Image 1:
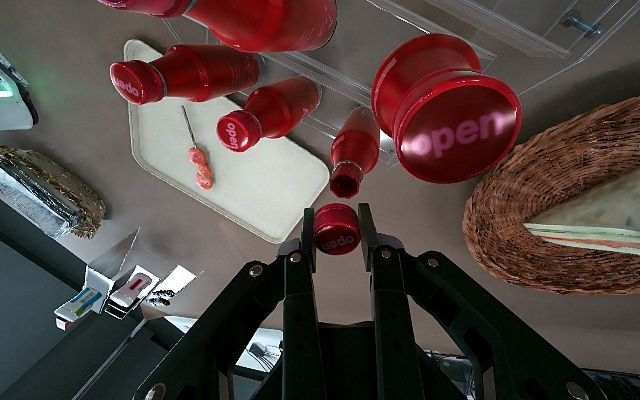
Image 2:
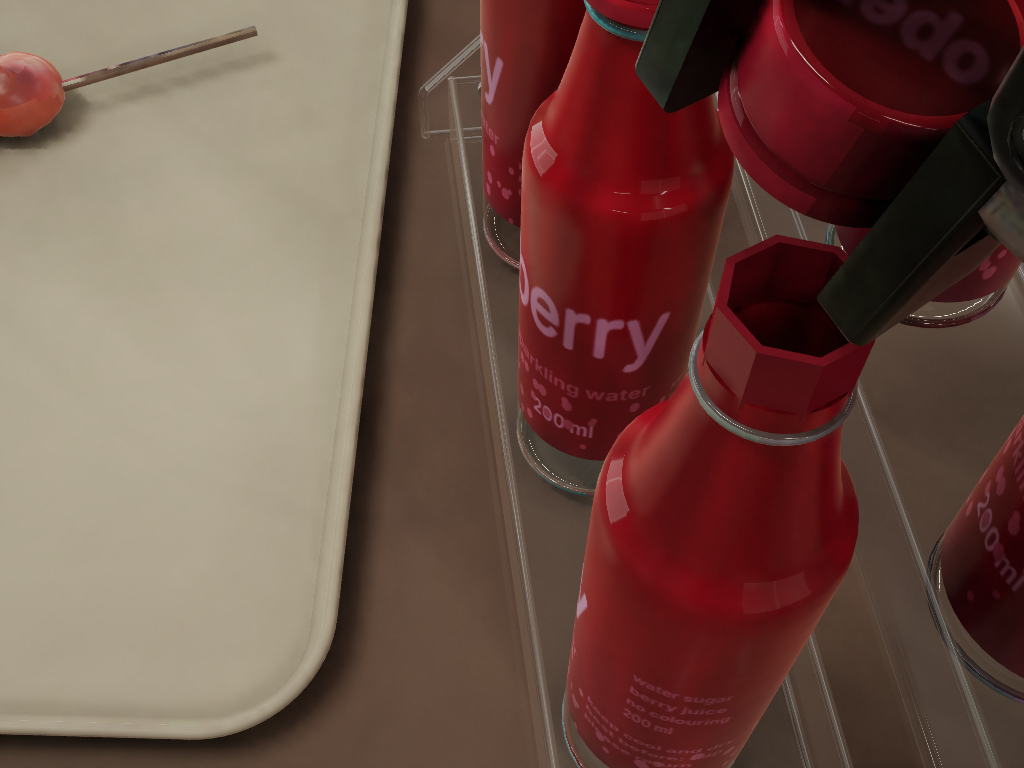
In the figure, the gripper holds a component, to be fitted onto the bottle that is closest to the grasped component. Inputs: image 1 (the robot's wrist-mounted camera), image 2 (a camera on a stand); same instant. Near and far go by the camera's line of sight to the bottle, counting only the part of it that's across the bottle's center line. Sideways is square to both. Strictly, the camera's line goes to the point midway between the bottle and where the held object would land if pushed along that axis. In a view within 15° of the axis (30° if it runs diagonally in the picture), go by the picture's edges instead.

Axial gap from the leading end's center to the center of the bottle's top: 36 mm
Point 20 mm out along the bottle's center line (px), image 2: (832, 200)
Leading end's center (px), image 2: (839, 119)
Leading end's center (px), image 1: (335, 221)
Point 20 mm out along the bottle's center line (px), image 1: (339, 201)
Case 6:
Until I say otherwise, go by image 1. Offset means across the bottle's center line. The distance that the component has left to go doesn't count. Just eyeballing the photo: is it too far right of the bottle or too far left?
It's too far right.
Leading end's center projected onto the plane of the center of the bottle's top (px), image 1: (344, 191)
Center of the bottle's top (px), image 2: (799, 298)
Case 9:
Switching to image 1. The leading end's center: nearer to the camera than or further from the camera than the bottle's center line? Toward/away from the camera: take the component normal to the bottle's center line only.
Further
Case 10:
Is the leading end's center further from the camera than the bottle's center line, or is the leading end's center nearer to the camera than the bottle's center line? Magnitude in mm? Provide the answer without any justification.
Further, 4 mm
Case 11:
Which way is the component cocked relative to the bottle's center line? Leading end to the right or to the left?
Left
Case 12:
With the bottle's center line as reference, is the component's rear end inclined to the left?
No
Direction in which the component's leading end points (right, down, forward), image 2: [-0.14, 0.39, 0.91]
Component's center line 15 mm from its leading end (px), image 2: (896, 33)
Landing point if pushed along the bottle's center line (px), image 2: (777, 311)
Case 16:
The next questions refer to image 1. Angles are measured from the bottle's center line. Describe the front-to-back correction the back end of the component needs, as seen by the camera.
Leaning away from the camera
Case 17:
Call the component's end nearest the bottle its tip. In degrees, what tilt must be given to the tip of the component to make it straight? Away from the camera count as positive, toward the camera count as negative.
-3°
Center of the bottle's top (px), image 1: (344, 186)
